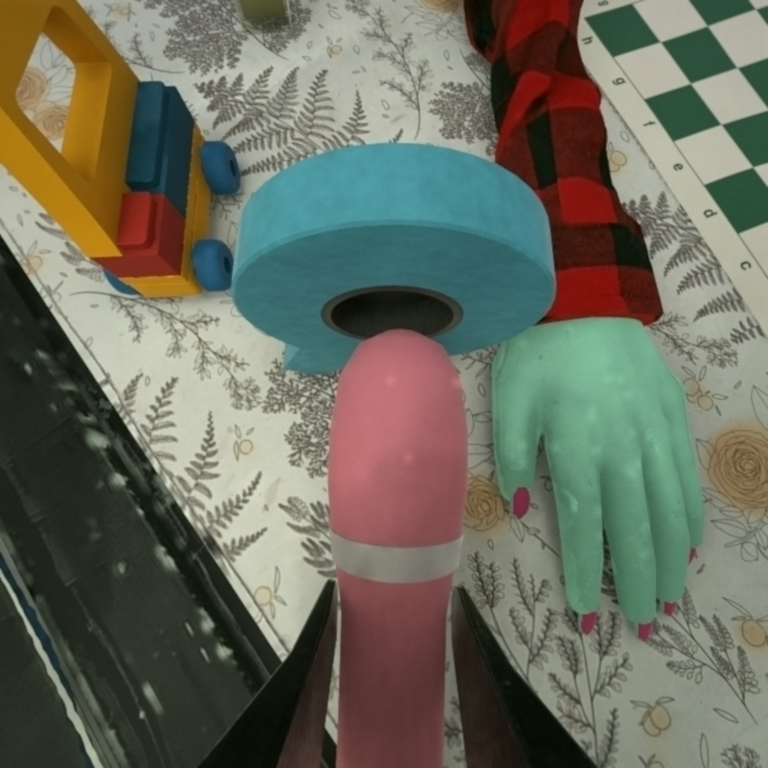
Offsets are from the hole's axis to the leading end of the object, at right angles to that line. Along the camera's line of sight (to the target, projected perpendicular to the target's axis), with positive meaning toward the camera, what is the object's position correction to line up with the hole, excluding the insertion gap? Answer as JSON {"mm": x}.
{"mm": 7}

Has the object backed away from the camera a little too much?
Yes

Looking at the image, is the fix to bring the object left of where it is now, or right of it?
The fix is to bring it left.

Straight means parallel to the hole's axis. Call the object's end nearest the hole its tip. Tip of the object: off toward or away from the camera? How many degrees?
Toward, 7°

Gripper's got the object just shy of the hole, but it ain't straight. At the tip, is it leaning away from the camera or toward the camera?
Toward

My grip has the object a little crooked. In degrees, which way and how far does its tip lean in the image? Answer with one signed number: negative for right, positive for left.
-2°
